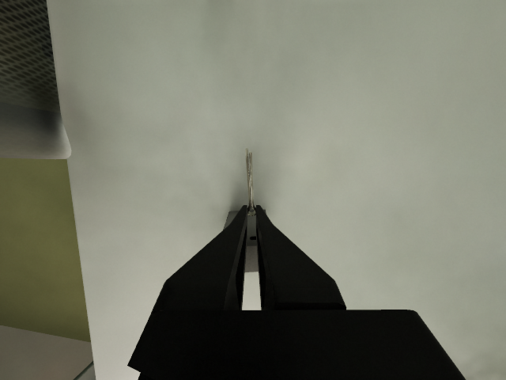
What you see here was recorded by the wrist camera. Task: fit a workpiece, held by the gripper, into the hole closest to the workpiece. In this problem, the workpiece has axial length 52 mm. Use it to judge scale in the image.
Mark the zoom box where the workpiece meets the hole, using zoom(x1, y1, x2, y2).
zoom(200, 160, 300, 260)
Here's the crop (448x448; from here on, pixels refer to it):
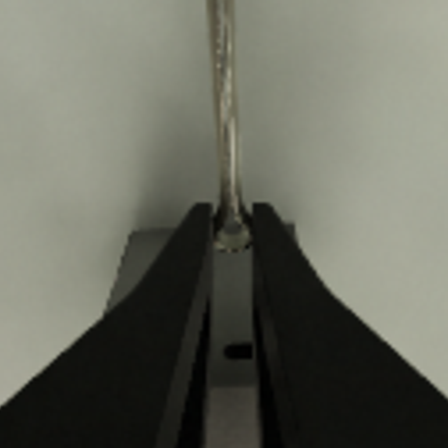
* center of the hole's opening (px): (249, 350)
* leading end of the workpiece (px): (233, 249)
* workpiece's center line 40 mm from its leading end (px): (222, 35)
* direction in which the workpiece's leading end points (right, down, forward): [0.03, 0.85, 0.53]
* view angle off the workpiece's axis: 48°
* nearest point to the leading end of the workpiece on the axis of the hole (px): (243, 253)
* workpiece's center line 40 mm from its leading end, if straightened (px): (219, 17)
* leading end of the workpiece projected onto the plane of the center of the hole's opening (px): (239, 345)
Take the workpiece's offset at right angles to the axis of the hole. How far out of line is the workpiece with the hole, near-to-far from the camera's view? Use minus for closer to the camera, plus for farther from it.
+1.7 mm
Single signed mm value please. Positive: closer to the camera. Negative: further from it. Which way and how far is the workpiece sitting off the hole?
-1.7
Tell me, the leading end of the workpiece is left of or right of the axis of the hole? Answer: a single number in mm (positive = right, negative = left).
-1.8
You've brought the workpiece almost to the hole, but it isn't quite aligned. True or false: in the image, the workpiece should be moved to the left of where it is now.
False
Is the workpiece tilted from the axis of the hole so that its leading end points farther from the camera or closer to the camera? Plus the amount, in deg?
farther, 14°
